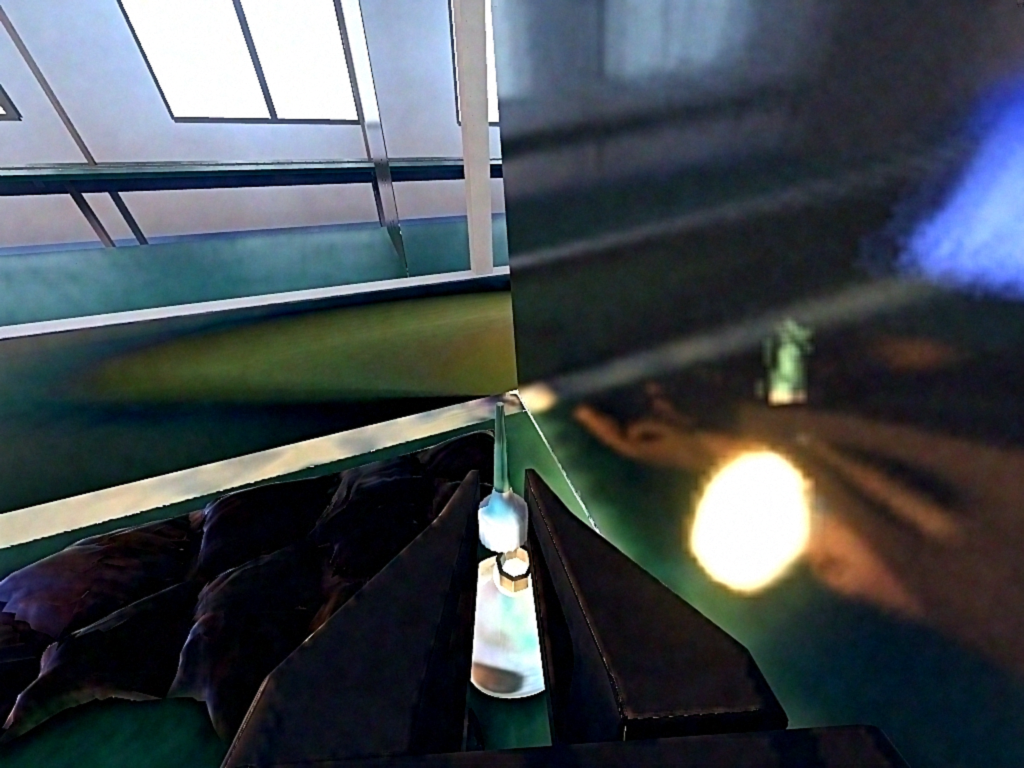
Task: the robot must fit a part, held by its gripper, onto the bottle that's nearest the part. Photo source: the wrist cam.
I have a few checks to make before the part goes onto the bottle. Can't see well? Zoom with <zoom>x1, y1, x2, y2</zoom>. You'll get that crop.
<zoom>400, 390, 620, 610</zoom>
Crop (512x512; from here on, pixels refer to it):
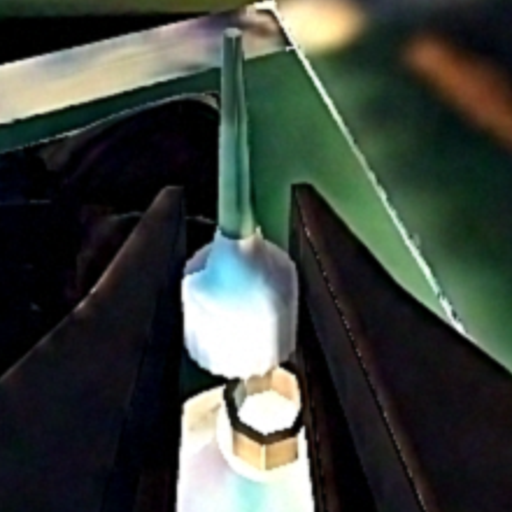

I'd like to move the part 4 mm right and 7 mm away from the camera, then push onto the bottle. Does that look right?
No. That move goes the wrong way. Tilt the part's top 12° towards the camera, pivoting on its bottom. Move the part 4 mm right and 7 mm towards the camera. Then guide it straight on.

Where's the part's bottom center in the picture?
[241, 330]

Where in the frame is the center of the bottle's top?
[268, 397]

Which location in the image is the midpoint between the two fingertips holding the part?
[237, 217]

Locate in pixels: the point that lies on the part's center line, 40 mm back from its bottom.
[232, 82]

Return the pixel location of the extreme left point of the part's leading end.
[182, 331]

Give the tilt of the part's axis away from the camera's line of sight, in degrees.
42°

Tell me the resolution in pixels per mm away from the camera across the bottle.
7.5

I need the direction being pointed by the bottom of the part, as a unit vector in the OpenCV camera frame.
[0.01, 0.91, 0.41]

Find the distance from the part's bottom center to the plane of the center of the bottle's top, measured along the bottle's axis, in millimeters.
4 mm

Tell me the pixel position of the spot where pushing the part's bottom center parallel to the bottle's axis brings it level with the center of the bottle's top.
[241, 345]

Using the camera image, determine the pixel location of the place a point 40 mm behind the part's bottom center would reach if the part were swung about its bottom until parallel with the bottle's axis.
[236, 130]

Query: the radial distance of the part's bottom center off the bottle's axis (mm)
8 mm
